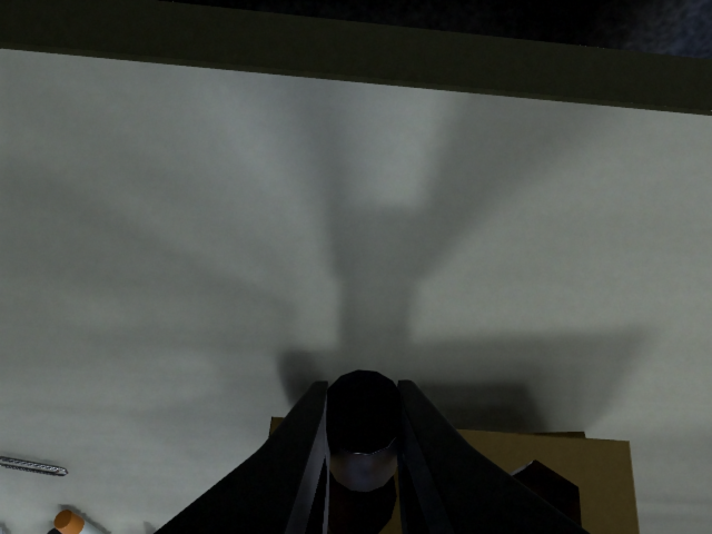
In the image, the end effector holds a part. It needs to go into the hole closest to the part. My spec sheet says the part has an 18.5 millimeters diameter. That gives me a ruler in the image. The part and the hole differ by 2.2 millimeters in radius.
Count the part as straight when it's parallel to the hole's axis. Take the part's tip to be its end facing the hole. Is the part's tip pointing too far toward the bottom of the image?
Yes

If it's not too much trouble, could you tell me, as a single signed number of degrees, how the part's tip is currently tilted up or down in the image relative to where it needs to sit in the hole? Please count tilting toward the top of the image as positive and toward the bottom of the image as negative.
-2°

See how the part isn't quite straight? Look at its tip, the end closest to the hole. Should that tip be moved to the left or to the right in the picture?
Right

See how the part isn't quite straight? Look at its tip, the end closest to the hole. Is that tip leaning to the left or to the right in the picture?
Left

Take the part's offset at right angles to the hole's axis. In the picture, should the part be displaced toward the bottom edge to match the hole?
Yes

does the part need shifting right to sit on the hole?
no
